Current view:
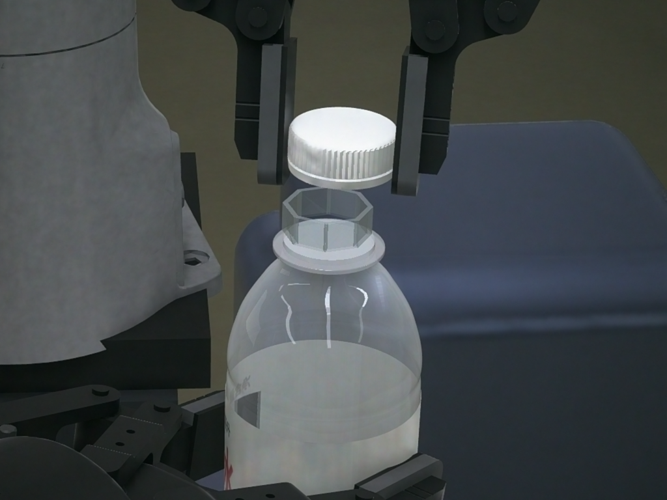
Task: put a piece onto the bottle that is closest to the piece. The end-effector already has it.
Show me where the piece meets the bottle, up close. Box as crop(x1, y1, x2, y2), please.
crop(210, 60, 420, 270)
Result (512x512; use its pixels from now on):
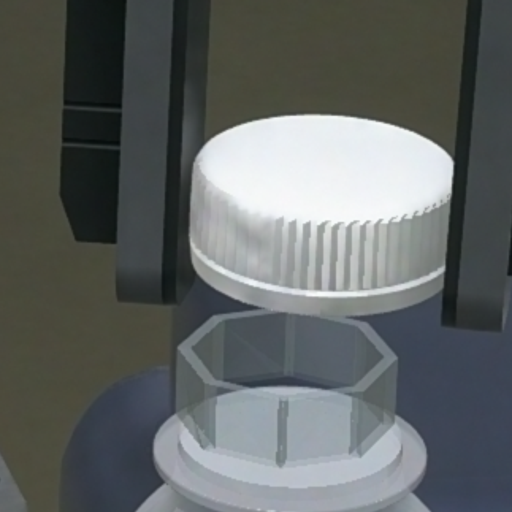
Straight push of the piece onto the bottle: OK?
No. Move the piece 4 mm to the left and 2 mm toward the viewer. Then slide it straight on.
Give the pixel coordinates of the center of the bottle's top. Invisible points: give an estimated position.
(286, 352)
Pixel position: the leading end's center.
(322, 262)
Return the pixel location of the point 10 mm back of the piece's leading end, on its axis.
(326, 179)
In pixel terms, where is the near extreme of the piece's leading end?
(320, 317)
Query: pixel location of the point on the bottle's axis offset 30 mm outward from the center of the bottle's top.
(295, 103)
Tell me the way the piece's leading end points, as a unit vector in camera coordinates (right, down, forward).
[-0.05, 0.89, 0.45]
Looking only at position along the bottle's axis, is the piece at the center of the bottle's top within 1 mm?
No
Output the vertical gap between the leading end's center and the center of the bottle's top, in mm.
10
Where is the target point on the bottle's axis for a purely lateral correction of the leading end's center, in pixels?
(289, 268)
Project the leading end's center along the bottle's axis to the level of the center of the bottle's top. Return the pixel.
(318, 346)
